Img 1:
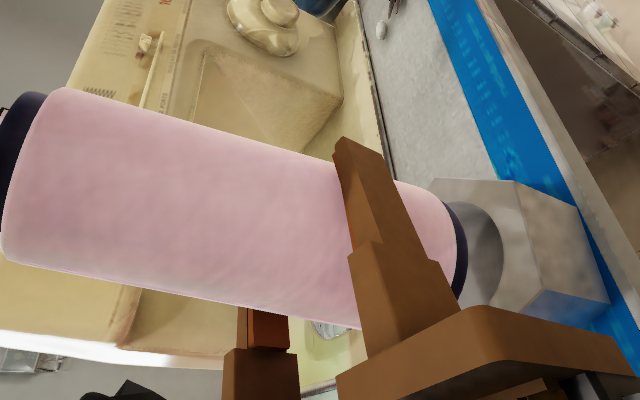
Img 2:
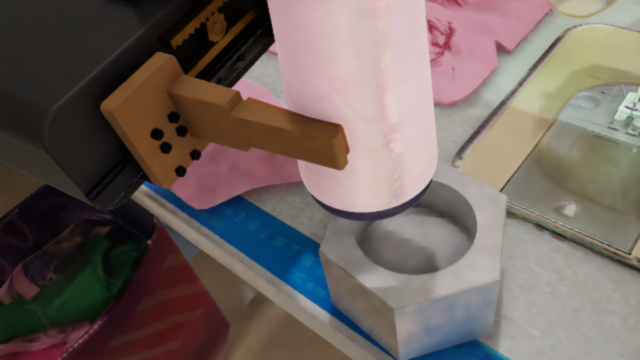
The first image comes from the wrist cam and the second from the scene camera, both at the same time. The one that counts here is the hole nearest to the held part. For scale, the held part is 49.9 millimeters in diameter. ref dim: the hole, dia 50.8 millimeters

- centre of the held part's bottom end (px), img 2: (369, 172)
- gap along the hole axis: 33.4 mm
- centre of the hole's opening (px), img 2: (413, 222)
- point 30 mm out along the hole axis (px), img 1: (394, 246)
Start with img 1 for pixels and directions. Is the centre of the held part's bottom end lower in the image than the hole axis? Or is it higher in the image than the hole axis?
lower
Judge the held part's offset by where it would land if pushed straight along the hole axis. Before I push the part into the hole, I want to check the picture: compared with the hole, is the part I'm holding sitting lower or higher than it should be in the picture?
lower
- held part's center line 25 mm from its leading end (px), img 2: (362, 122)
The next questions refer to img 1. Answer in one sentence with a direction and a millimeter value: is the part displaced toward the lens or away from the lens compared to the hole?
It is displaced 14.9 mm toward the lens.
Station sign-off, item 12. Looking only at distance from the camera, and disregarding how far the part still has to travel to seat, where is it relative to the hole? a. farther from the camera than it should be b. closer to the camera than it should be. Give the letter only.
b
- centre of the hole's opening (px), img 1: (448, 259)
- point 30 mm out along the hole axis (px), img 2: (411, 173)
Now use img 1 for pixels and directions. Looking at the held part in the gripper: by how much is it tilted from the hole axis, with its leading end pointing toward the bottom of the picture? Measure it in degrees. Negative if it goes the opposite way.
1
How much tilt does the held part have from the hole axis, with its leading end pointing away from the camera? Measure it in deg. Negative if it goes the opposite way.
0
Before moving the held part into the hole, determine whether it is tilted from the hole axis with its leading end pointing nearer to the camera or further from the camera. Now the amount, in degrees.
0°
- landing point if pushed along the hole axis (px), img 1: (476, 276)
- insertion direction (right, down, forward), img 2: [0.16, 0.68, 0.72]
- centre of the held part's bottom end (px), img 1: (412, 261)
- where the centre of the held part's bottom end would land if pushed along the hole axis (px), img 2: (376, 227)
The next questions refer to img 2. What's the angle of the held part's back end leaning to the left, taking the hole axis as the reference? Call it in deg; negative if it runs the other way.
0
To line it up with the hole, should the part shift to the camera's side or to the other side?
the other side
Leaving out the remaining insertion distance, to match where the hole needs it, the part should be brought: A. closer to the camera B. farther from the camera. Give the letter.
B
